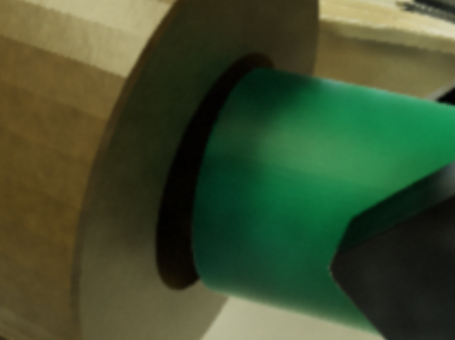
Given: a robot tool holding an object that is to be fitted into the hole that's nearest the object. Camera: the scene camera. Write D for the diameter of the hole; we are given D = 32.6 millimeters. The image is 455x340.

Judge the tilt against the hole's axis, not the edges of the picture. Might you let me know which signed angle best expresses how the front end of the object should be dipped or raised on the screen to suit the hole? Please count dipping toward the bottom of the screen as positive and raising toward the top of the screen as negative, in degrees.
-7°
